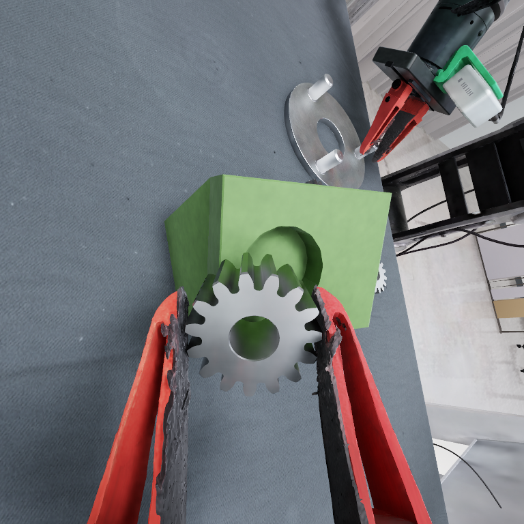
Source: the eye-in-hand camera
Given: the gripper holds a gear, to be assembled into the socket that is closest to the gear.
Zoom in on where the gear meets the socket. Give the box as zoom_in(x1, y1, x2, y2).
zoom_in(110, 170, 390, 450)
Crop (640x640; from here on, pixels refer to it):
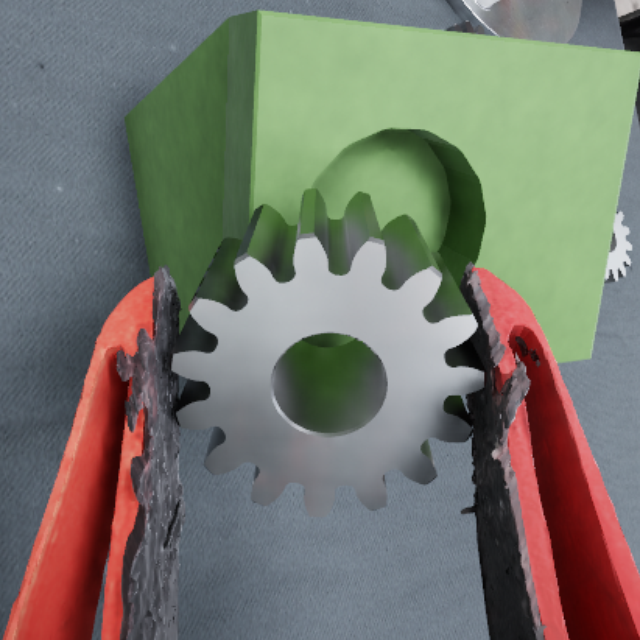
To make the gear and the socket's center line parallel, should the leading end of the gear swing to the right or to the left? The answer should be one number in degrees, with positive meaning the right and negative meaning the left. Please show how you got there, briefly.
Leading end at [327, 307]
20 mm back along its center line: [328, 364]
If it were straight, that would be at [376, 358]
The difference has a component of 44.9 px to the left
At about 6.6 px/mm, that's 44.9 / 6.6 = 6.8 mm
Its rear end leans asin(6.8 / 20) = 20° that way, so its leading end points to the right
Answer: -20
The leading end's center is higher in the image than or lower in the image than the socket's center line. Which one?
lower
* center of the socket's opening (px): [397, 232]
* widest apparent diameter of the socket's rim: 208 px
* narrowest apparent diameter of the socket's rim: 179 px
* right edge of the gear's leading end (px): [450, 305]
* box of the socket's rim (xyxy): [297, 128, 485, 330]
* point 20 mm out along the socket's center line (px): [446, 261]
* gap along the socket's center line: 18.6 mm
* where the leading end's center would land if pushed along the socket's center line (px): [295, 272]
